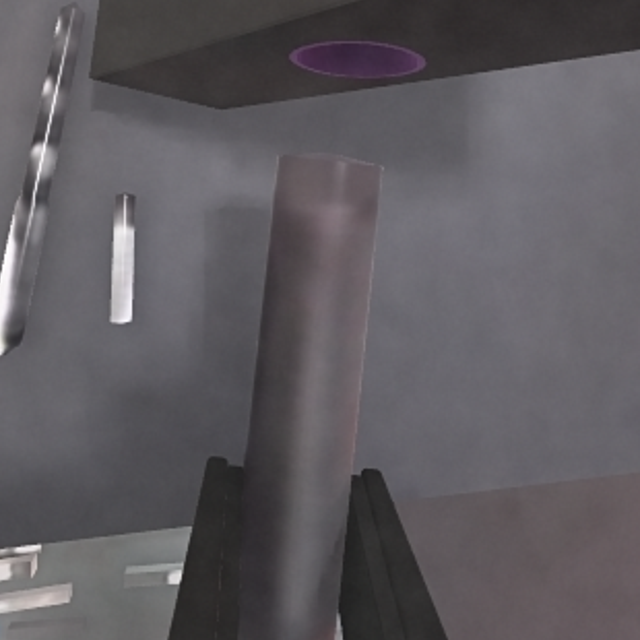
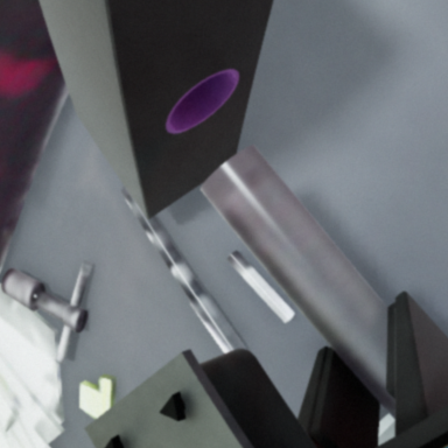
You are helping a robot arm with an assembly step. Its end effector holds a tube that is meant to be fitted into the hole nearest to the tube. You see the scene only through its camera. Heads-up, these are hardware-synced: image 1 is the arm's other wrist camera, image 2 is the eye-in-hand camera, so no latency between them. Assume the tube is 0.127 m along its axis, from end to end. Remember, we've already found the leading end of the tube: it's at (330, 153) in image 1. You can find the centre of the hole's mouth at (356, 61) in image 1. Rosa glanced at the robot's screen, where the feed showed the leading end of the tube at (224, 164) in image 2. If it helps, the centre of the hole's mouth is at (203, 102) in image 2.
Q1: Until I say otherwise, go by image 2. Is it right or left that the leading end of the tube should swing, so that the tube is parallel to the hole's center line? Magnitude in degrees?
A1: 1° right

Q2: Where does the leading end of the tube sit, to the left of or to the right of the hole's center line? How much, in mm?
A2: 6.3 mm left

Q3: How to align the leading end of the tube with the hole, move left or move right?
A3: Right

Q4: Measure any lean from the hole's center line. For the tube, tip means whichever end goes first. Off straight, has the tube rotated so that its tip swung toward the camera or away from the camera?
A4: Toward the camera

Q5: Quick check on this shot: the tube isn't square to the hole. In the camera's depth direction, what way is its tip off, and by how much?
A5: Toward the camera, 6°

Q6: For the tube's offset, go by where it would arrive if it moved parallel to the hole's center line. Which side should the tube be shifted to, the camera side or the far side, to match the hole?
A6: The far side, 2.4 mm.
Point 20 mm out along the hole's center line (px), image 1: (351, 154)
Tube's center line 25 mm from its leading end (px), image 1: (317, 280)
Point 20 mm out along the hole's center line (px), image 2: (241, 150)
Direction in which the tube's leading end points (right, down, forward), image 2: [-0.63, -0.77, -0.02]
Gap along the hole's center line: 20.7 mm
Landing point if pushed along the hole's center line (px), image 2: (184, 112)
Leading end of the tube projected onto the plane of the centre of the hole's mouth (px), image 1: (337, 53)

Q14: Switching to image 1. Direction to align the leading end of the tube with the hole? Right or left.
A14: Right

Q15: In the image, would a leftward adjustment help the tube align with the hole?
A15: No

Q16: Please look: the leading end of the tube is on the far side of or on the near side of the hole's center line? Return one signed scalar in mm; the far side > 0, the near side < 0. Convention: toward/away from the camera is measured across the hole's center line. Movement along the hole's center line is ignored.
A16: -5.3

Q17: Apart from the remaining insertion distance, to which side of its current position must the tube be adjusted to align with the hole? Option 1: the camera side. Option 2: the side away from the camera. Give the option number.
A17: 2

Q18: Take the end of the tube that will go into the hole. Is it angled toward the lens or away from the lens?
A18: Toward the lens

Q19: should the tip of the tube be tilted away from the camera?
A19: yes
